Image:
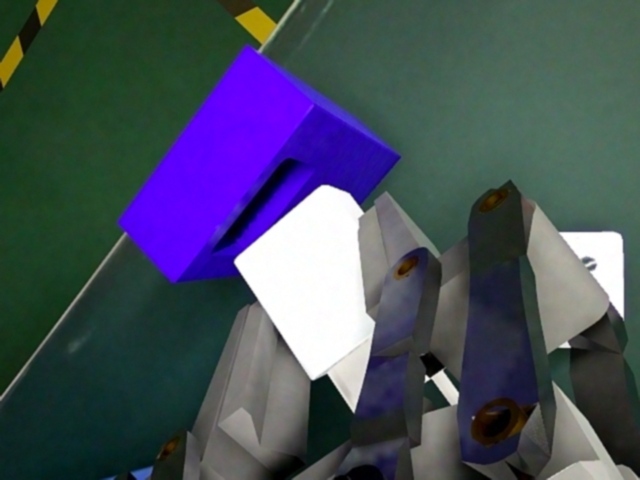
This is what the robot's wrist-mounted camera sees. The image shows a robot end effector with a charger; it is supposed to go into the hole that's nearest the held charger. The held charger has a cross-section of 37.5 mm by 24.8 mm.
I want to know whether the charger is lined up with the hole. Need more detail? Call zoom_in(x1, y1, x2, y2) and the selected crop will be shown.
zoom_in(150, 80, 490, 420)
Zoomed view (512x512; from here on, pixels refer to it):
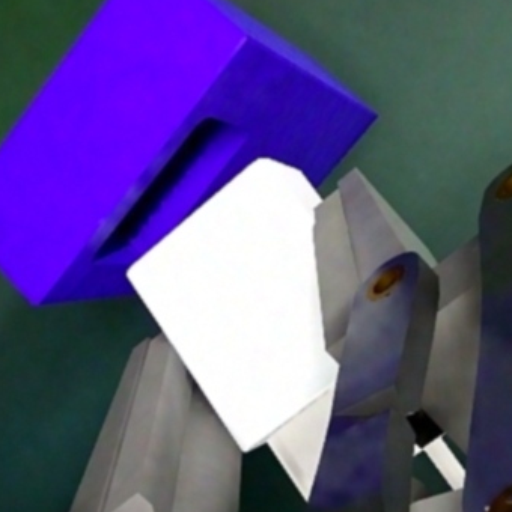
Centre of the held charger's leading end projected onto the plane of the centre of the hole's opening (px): (184, 190)
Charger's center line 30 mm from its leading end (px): (297, 338)

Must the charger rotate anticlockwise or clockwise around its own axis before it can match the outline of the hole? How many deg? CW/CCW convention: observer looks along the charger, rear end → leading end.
Anticlockwise, 1°

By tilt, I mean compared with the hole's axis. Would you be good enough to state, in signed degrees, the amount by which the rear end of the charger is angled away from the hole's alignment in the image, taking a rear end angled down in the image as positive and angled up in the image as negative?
+10°

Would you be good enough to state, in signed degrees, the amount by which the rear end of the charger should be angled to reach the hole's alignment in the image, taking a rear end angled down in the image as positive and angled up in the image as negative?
-10°

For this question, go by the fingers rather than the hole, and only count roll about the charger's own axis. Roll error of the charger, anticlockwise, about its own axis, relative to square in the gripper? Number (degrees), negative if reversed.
0
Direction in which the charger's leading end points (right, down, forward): [-0.56, -0.79, 0.25]
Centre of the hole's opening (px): (173, 195)
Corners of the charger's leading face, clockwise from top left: (119, 274), (261, 153), (301, 169), (174, 275)
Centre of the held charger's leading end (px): (214, 219)
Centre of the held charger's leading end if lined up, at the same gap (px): (203, 225)

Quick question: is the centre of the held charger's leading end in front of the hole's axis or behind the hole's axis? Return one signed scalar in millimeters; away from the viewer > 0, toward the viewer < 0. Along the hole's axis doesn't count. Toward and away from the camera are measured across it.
2.6

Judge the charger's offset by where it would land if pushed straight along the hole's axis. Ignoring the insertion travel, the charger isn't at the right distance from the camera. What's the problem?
It's too far from the camera.

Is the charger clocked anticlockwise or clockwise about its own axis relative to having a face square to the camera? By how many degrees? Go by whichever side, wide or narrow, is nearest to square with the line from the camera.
Anticlockwise, 17°
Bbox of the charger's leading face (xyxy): [119, 153, 301, 275]
